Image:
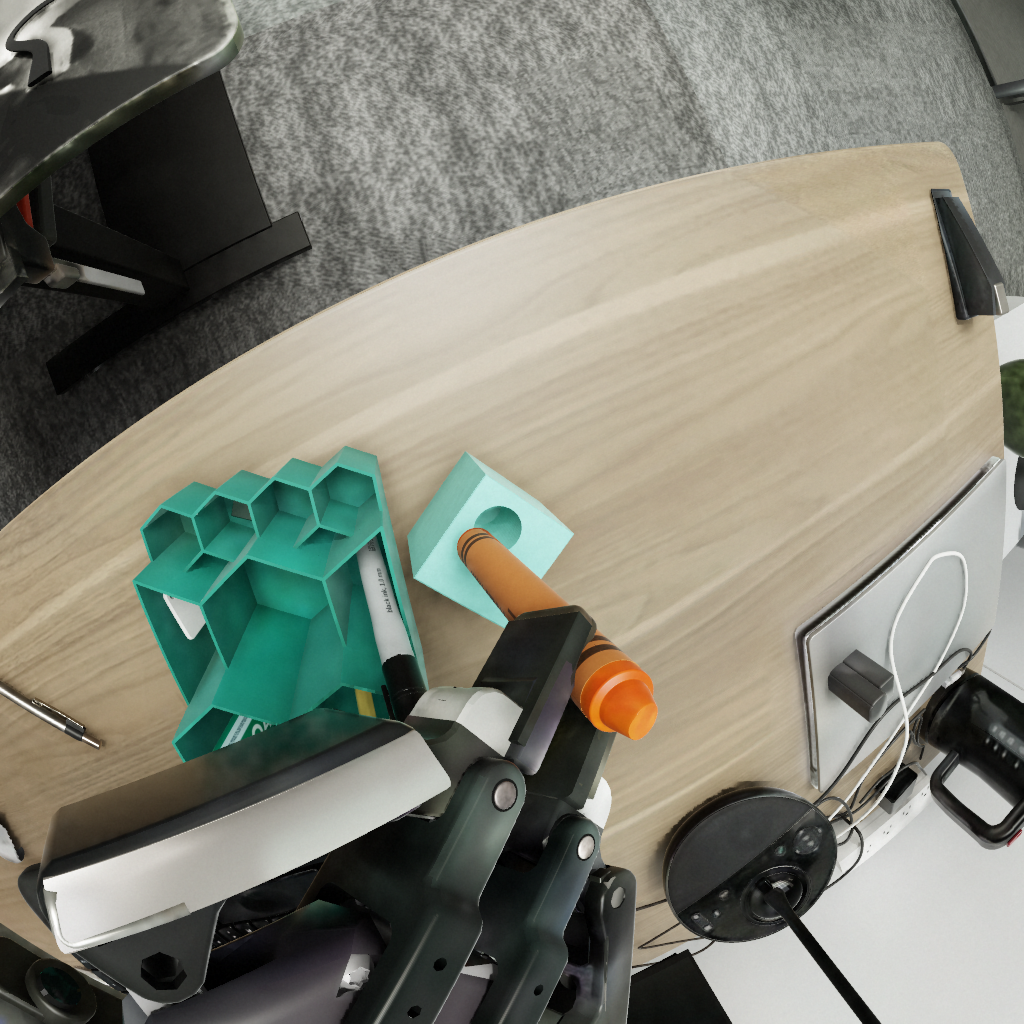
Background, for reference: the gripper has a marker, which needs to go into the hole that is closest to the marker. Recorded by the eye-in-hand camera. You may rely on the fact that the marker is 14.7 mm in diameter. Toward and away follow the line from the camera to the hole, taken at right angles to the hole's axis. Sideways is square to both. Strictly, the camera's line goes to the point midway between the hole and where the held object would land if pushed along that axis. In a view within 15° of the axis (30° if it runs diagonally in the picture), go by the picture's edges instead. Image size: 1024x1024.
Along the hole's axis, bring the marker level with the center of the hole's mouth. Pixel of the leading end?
(472, 539)
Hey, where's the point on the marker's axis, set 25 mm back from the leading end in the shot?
(495, 567)
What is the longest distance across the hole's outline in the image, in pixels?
49 px
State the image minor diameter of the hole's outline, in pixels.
45 px
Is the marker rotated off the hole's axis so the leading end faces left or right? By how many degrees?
left, 6°
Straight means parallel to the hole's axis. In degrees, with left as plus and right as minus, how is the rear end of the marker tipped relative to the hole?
-6°
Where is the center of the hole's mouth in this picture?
(497, 529)
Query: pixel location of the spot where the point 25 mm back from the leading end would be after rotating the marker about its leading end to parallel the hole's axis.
(488, 571)
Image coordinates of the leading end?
(475, 545)
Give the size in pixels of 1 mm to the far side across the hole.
2.4
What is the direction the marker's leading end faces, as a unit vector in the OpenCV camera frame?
[-0.32, -0.22, 0.92]
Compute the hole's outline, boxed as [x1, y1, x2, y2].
[473, 506, 521, 552]
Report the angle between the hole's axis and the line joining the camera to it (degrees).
22°
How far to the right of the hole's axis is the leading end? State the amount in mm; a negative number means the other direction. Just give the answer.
-10
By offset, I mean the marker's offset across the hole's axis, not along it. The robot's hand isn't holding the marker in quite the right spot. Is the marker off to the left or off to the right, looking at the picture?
It's off to the left.
